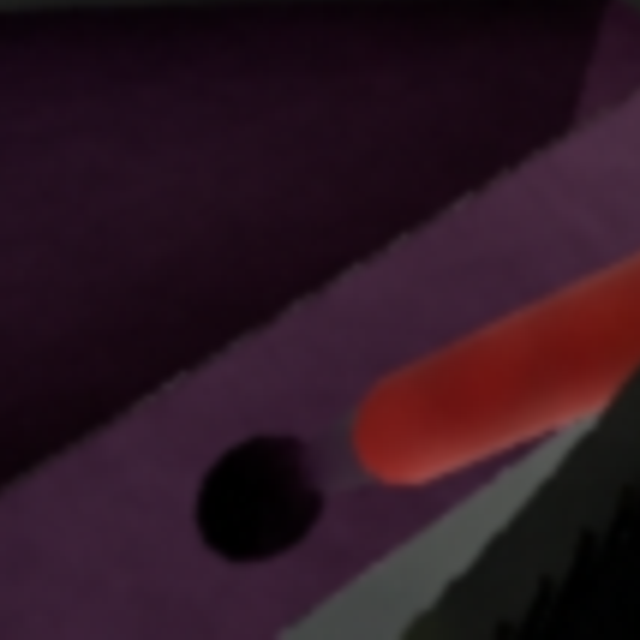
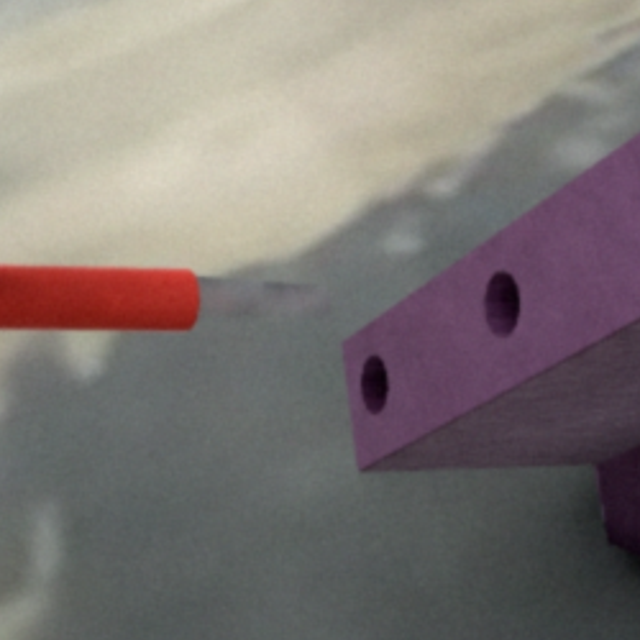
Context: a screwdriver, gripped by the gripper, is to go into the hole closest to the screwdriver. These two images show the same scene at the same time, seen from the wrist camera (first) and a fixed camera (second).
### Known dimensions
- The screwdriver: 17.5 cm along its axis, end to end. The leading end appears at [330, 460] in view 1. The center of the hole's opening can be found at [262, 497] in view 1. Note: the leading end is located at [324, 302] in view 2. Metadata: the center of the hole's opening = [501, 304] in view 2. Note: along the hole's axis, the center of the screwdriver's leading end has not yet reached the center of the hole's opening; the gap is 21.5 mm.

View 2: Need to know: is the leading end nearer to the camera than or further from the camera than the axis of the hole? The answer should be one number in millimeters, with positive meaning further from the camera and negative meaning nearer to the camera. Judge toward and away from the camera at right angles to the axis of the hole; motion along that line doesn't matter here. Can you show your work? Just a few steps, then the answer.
View 2: leading end at [324, 302], hole at [501, 304]
View 1: leading end at [330, 460], hole at [262, 497]
Let g be the gap along the axis, d the offset away from view 2's camera, and s the offset downward in view 2
s ≈ 0.1 mm
In view 2 it looks 17.5 mm out along the axis: 0.86 g + 0.52 d = 17.5
In view 1 it looks 3.5 mm out along the axis: 0.24 g + 0.96 d + 0.12 s = 3.5
Solving: g = 21.4 mm, d = -1.7 mm
=> -1.7
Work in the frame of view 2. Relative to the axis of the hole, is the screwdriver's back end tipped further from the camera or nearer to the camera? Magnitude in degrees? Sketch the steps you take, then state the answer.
If it were straight, the screwdriver would be seen about 65° from end-on
It's seen about 66° from end-on
Its back end leans 66 - 65 = 1° further from the camera, so its leading end points nearer to the camera
=> Further, 1 degree
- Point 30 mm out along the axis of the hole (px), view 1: [409, 429]
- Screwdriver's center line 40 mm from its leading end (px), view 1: [593, 344]
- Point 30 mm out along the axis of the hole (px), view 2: [238, 300]
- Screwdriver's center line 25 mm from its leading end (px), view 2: [78, 298]
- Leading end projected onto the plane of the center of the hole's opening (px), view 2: [510, 305]
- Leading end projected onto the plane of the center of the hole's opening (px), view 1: [231, 507]
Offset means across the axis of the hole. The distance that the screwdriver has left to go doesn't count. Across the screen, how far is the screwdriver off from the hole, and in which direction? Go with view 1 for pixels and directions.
1.6 mm to the left
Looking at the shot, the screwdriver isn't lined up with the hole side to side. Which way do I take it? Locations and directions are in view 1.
Right
